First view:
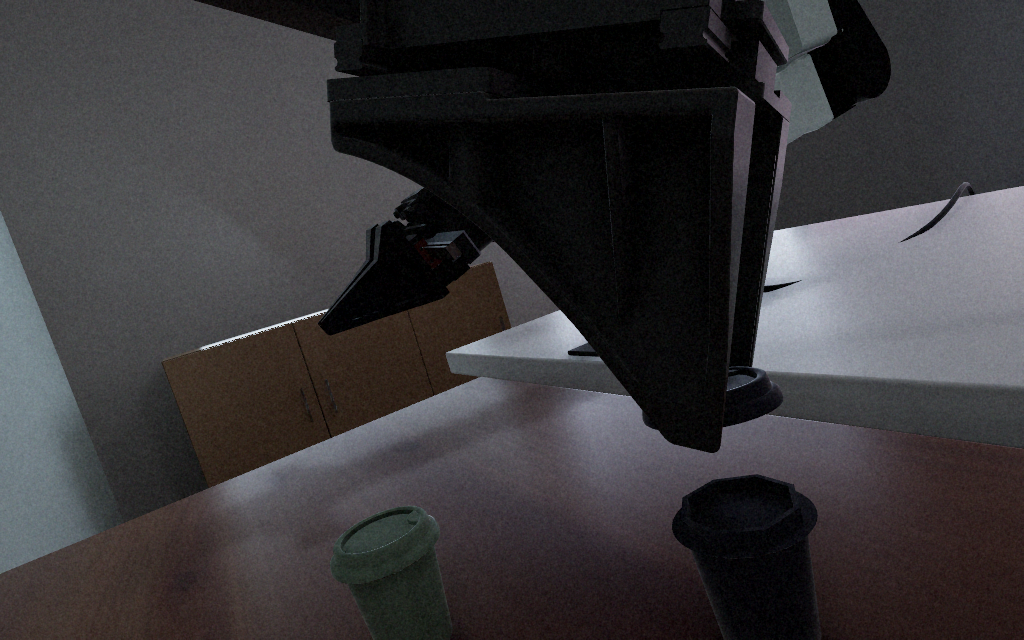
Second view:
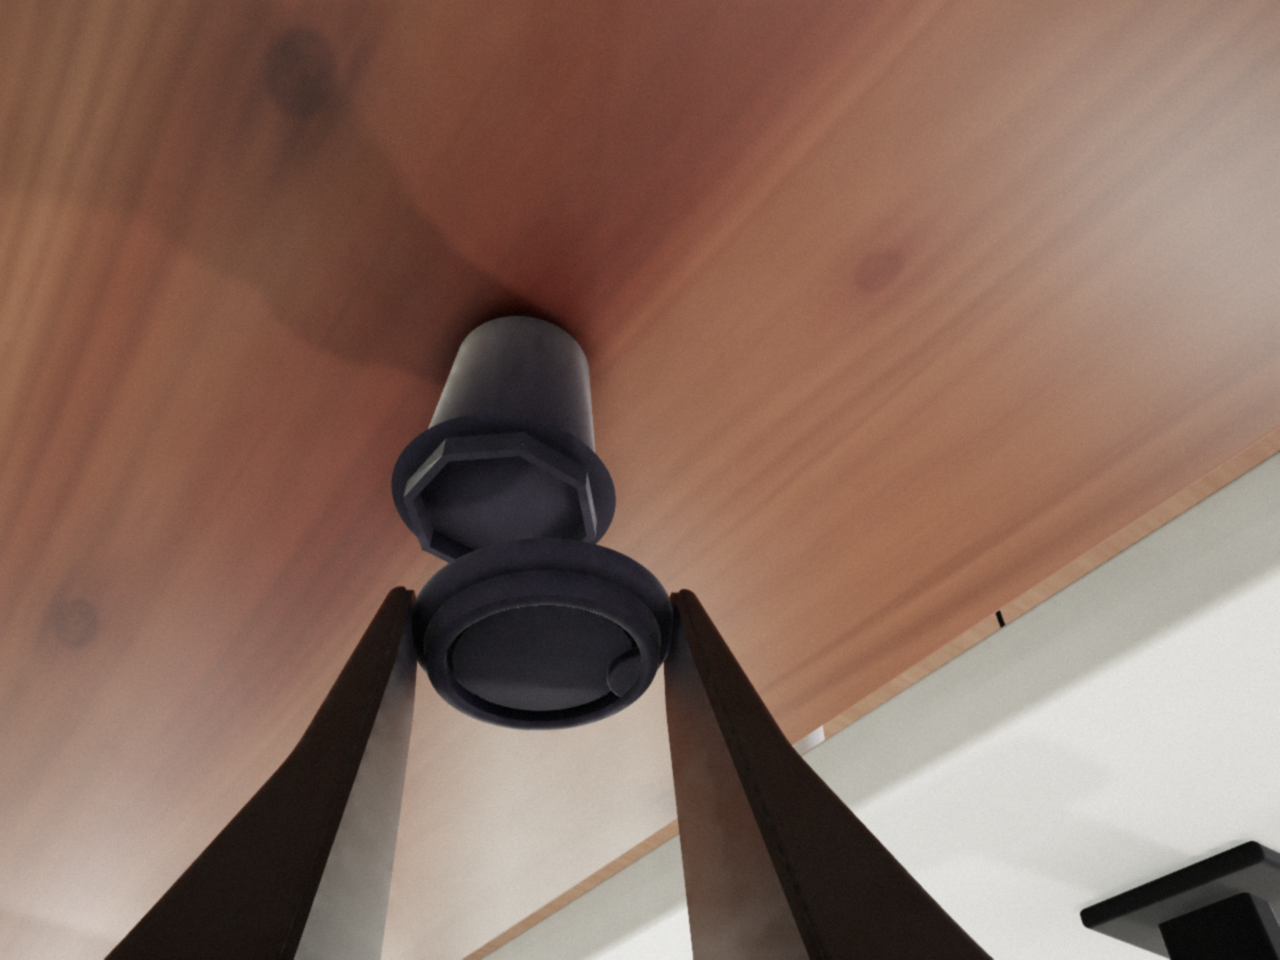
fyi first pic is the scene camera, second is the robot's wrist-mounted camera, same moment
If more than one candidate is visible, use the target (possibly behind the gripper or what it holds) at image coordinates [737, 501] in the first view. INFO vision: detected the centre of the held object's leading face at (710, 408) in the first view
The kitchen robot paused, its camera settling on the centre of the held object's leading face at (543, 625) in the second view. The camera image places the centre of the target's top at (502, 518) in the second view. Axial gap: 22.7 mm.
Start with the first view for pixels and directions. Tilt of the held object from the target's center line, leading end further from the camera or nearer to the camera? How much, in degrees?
4° nearer
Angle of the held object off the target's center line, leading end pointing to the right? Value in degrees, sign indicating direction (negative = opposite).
-1
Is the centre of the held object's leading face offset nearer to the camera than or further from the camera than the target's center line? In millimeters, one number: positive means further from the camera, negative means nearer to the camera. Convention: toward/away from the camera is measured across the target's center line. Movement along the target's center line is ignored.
+8.5
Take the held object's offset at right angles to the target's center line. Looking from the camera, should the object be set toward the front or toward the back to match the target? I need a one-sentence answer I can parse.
It should be set toward the front.
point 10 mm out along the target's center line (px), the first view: (728, 465)
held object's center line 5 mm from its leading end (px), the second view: (543, 655)
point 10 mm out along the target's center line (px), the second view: (495, 566)
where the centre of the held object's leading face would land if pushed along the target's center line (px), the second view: (554, 508)
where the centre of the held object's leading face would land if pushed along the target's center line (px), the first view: (730, 486)
